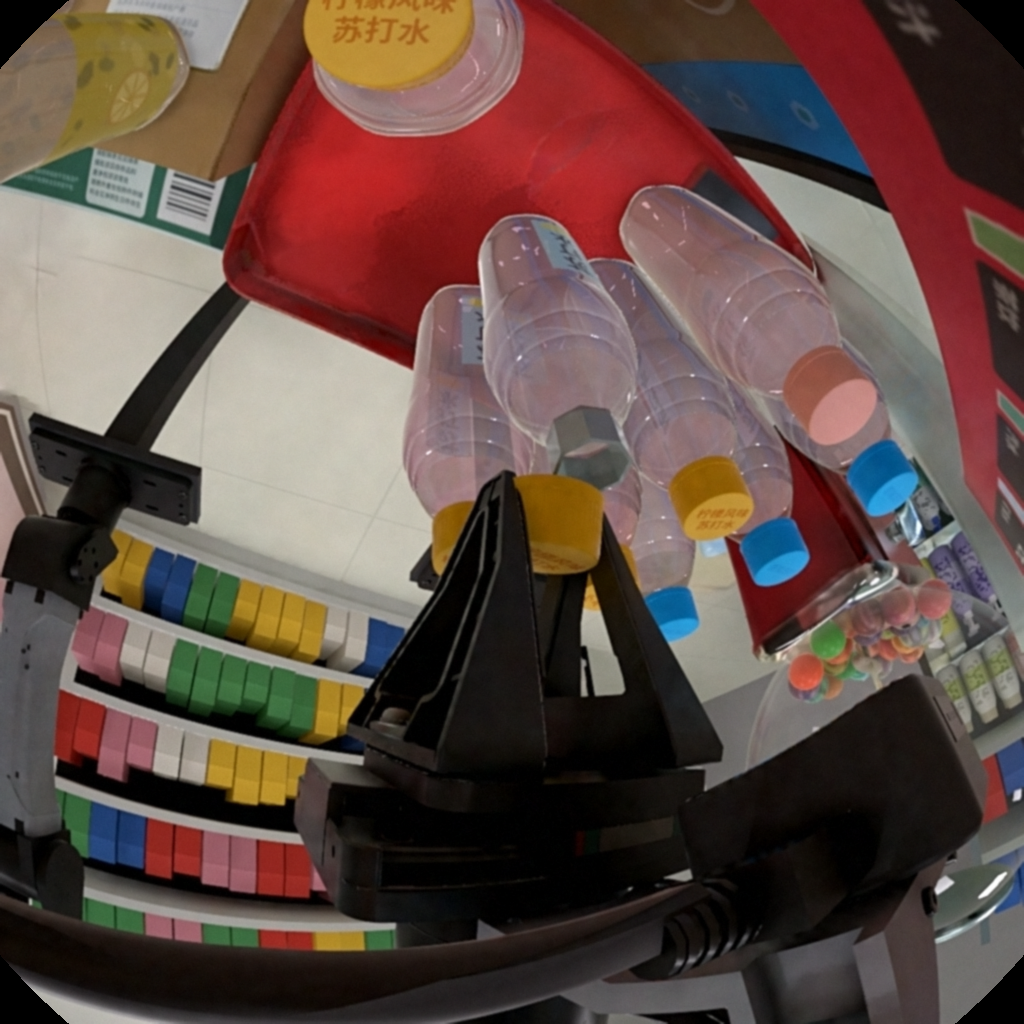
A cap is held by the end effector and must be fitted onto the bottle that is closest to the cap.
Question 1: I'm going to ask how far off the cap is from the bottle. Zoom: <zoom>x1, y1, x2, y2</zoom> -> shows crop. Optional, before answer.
<zoom>380, 350, 710, 680</zoom>
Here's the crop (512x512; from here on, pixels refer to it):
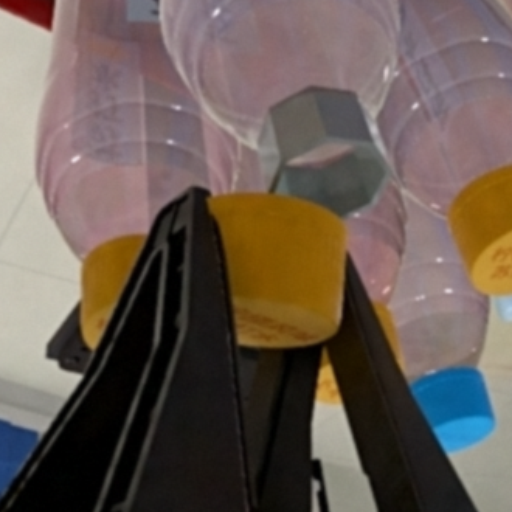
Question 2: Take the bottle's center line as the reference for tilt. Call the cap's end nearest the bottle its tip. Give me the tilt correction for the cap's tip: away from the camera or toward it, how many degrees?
Away from the camera, 14°
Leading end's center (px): (264, 230)
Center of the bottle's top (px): (330, 183)
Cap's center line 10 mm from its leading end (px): (259, 279)
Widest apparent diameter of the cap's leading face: 167 px
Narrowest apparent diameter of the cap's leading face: 67 px
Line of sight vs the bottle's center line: 48 degrees
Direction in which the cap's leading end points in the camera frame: [0.12, -0.92, 0.36]
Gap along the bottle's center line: 10.6 mm
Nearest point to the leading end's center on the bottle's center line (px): (341, 223)
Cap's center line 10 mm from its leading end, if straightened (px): (272, 272)
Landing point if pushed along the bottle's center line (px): (257, 189)
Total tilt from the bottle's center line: 21 degrees
